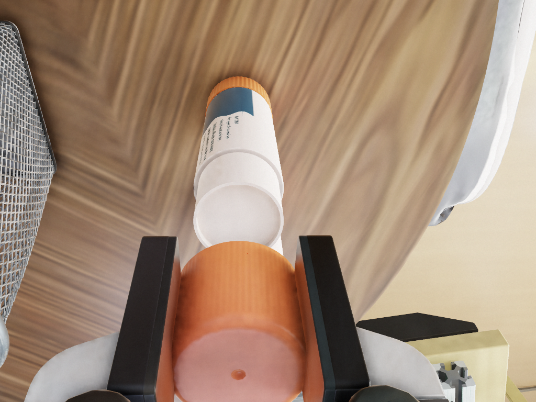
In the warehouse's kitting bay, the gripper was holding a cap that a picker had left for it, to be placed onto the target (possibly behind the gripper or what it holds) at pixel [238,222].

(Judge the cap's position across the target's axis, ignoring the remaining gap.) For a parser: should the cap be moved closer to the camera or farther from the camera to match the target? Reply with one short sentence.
It should be moved closer to the camera.
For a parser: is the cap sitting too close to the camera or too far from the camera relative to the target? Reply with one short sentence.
It is too far from the camera.
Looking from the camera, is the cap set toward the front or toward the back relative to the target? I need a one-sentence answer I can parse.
It is set toward the back.
